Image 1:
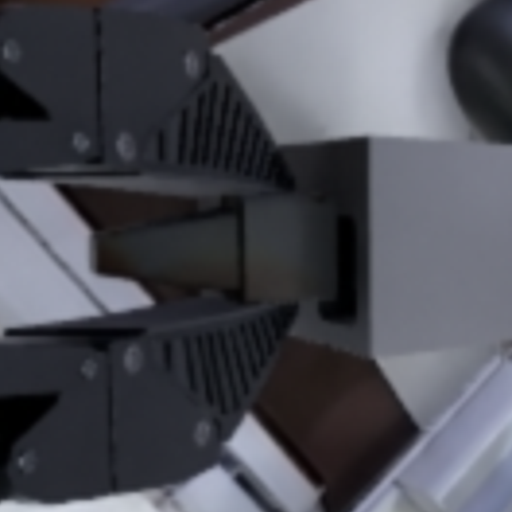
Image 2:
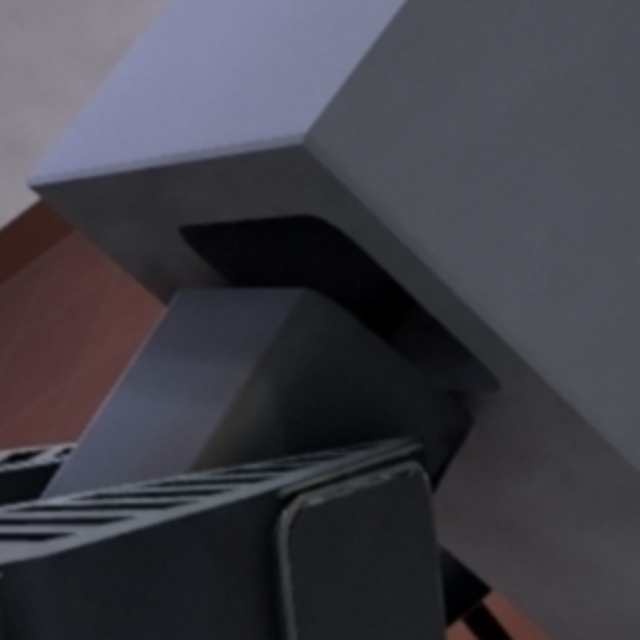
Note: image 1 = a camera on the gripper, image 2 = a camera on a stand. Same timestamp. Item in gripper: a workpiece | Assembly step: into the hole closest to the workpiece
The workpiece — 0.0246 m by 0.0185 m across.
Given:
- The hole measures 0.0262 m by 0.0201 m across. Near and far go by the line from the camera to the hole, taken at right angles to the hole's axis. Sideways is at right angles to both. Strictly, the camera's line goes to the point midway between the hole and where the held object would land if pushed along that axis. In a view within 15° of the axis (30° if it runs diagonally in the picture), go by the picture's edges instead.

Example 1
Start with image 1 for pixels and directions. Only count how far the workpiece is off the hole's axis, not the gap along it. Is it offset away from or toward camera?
Away
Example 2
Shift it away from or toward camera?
Toward
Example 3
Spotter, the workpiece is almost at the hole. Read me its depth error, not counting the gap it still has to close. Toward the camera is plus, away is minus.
-3.6 mm
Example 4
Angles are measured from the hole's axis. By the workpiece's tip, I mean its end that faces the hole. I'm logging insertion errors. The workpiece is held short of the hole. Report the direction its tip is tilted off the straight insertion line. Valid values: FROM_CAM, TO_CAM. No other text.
TO_CAM
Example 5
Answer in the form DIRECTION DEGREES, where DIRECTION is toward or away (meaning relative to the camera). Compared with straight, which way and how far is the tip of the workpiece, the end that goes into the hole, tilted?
toward 4
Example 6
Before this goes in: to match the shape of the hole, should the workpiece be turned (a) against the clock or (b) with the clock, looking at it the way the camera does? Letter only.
a
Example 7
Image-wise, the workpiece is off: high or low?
High
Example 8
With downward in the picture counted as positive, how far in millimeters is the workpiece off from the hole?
-6.0 mm
